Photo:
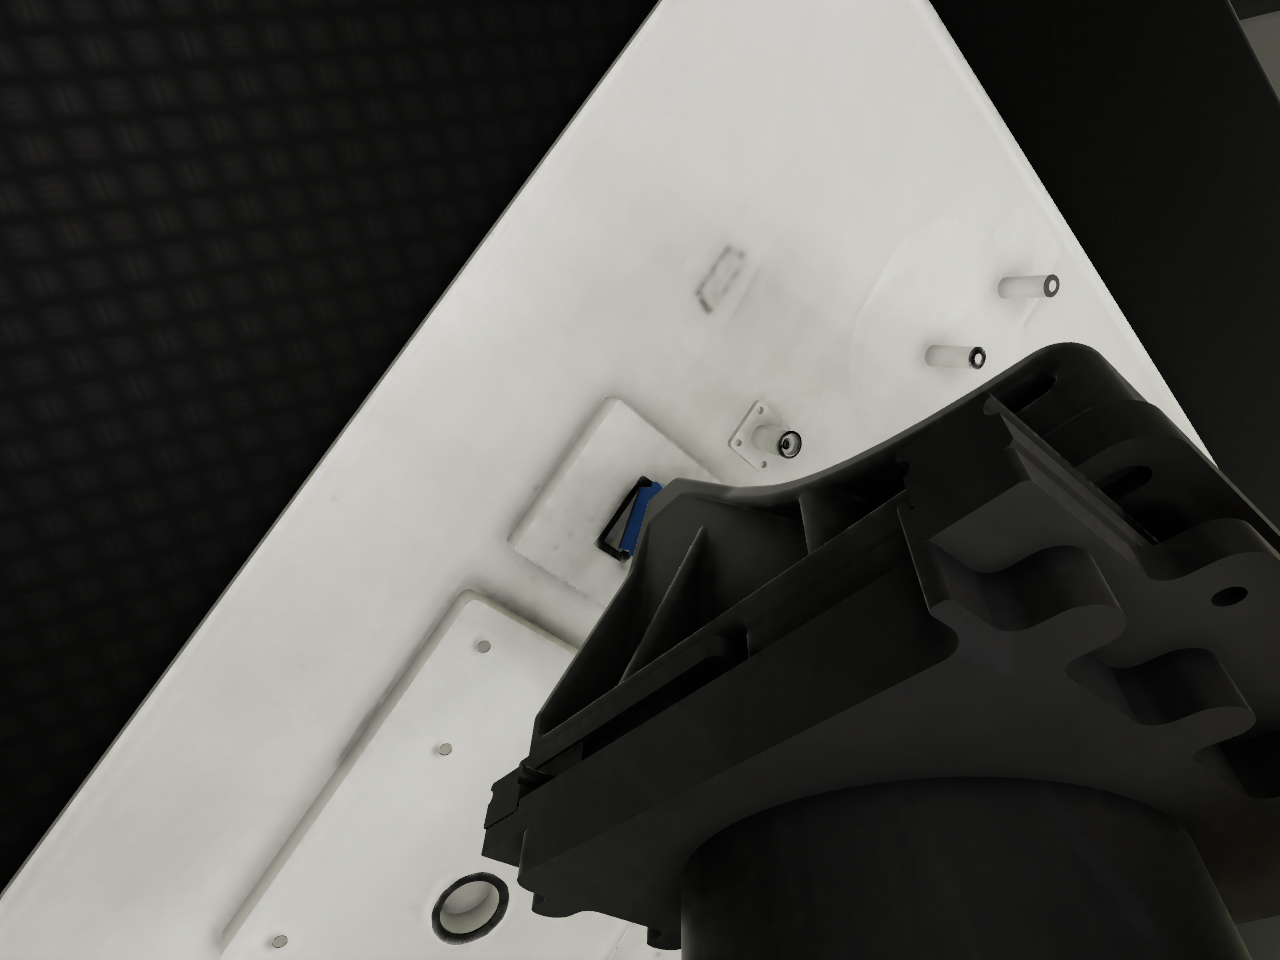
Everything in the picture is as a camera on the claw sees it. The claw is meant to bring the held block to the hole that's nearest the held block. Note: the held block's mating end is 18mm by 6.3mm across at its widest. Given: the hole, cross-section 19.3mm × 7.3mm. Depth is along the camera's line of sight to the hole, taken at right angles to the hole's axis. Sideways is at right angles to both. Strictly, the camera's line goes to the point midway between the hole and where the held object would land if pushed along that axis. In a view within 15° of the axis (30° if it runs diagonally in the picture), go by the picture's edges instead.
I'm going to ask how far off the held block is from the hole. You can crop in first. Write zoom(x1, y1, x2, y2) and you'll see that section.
zoom(560, 450, 700, 590)
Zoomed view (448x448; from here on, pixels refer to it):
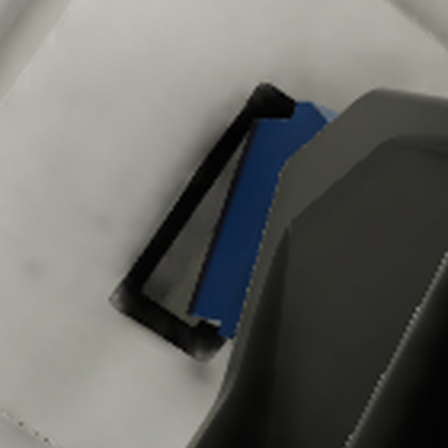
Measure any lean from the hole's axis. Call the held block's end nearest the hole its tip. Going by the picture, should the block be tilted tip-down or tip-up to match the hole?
tip-up
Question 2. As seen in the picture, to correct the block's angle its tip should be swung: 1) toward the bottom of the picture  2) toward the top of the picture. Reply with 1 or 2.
2
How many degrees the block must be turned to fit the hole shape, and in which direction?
12.2° clockwise
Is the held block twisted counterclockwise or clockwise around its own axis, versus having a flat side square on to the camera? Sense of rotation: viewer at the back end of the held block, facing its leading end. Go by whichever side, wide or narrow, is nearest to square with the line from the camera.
clockwise
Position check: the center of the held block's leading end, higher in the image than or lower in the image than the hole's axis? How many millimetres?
0.5 mm higher
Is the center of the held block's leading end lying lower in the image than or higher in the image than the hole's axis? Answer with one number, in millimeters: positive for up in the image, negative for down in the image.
0.5
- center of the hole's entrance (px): (230, 221)
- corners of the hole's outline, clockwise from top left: (261, 111), (318, 154), (198, 331), (138, 291)
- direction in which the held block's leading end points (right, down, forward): [-0.44, -0.01, 0.90]
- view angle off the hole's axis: 29.0°
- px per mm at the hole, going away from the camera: 9.8
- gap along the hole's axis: 4.5 mm
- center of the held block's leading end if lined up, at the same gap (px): (252, 234)
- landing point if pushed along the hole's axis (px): (228, 214)
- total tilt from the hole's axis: 10.7°
